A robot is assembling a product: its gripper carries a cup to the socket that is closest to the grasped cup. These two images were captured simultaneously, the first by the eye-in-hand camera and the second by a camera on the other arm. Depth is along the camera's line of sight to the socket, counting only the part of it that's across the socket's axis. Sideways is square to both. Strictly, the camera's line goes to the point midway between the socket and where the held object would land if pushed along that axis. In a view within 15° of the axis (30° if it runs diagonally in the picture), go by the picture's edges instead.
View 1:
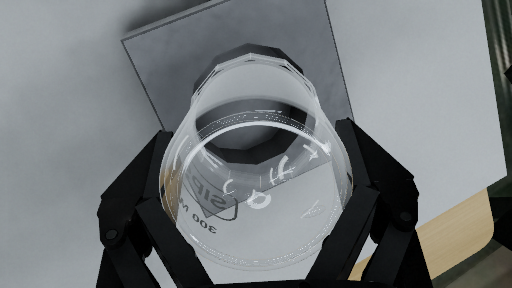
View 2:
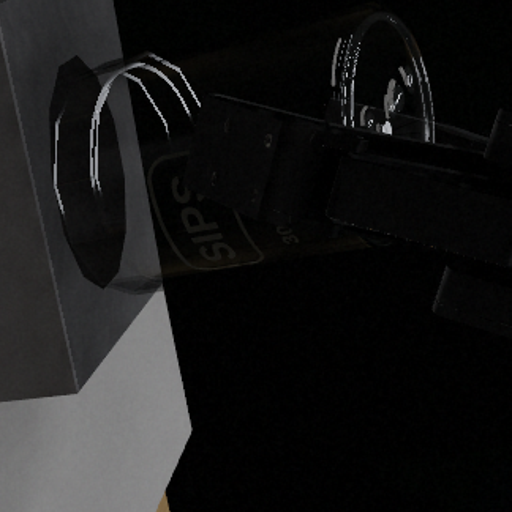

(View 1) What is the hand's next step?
Swing the cup's rear end 16.0° to the right, pivoting on its leading end. Move the cup 1.1 mm to the right and 4.0 mm toward the top of the picture. Then push it straight in.
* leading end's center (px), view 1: x=255, y=118
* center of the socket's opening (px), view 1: x=252, y=107
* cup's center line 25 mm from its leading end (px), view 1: x=255, y=131
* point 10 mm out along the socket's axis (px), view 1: x=257, y=111
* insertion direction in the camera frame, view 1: [-0.28, -0.33, 0.90]
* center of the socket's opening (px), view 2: x=90, y=174
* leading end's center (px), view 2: x=120, y=181
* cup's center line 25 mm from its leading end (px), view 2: x=182, y=167
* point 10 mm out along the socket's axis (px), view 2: x=117, y=169
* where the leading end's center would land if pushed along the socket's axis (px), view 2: x=90, y=186
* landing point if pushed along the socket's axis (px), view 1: x=250, y=113
